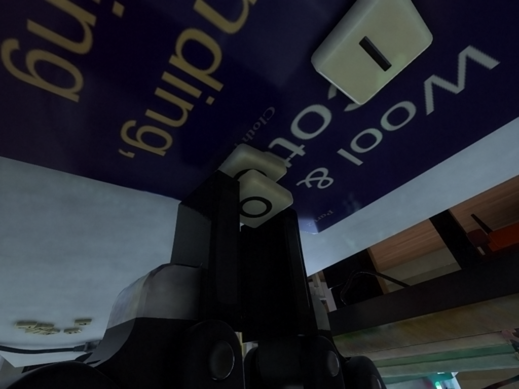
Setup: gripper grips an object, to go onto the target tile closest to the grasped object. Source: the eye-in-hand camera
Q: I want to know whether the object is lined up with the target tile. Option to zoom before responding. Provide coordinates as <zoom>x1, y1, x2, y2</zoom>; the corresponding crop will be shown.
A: <zoom>160, 120, 300, 260</zoom>
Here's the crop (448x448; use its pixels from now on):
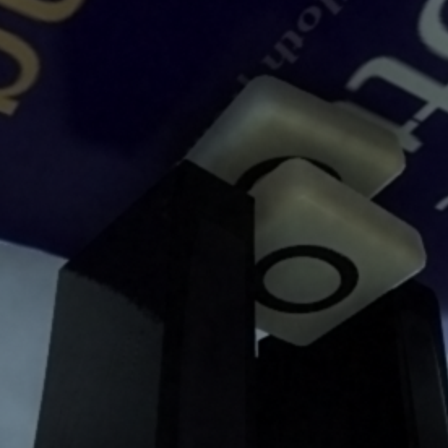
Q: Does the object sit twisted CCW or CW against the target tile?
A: It sits twisted 7° CW.
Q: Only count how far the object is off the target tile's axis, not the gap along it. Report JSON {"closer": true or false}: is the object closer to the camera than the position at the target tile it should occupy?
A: {"closer": false}
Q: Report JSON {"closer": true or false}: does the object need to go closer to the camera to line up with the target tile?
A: {"closer": true}
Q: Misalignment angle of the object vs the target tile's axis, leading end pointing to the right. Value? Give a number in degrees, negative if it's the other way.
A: +1
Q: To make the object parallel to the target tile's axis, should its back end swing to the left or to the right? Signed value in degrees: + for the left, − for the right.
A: -1
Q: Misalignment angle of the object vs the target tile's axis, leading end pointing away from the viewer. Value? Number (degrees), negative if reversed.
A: +6
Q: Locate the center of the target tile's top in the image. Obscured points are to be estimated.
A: [287, 192]
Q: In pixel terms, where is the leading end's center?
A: [297, 247]
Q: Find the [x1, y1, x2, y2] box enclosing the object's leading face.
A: [164, 150, 425, 321]
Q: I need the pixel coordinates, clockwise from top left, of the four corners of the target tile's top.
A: [264, 100], [415, 167], [303, 261], [158, 218]
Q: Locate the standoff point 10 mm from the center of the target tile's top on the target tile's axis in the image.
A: [300, 272]
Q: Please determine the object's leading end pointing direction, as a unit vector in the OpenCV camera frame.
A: [-0.13, -0.75, 0.64]
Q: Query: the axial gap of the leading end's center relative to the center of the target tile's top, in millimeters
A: 5.2 mm
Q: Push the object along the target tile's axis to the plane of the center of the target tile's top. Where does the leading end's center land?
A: [290, 207]
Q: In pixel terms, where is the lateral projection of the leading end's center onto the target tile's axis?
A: [293, 232]
